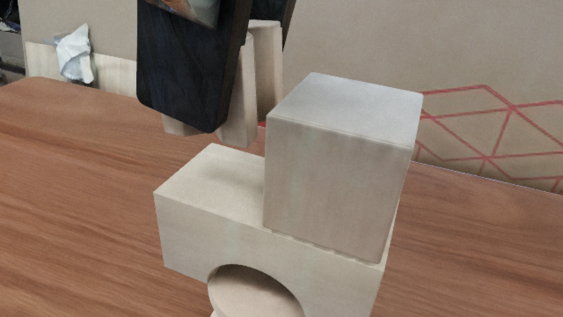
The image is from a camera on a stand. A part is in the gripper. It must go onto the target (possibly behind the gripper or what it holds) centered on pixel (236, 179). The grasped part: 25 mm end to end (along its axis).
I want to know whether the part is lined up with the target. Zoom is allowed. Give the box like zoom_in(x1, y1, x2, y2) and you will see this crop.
zoom_in(40, 20, 330, 310)
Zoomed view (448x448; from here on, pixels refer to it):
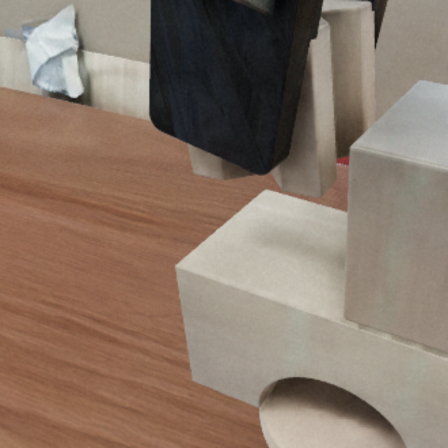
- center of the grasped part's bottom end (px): (290, 156)
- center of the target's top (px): (303, 246)
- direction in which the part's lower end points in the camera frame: [0.01, 0.86, 0.51]
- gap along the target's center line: 15 mm
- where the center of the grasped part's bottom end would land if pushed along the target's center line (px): (291, 225)
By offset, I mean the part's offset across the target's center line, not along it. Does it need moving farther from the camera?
No.
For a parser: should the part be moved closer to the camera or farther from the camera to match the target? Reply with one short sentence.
It should be moved closer to the camera.
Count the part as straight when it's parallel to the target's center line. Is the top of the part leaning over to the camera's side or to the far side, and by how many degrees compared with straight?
To the far side, 3 degrees.
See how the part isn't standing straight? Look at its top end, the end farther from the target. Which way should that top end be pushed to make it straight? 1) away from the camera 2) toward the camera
2
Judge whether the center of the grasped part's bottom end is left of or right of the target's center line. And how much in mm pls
2 mm left
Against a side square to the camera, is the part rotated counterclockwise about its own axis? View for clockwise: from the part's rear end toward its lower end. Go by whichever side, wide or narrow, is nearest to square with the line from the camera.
no
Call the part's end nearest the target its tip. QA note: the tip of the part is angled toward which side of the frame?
Right
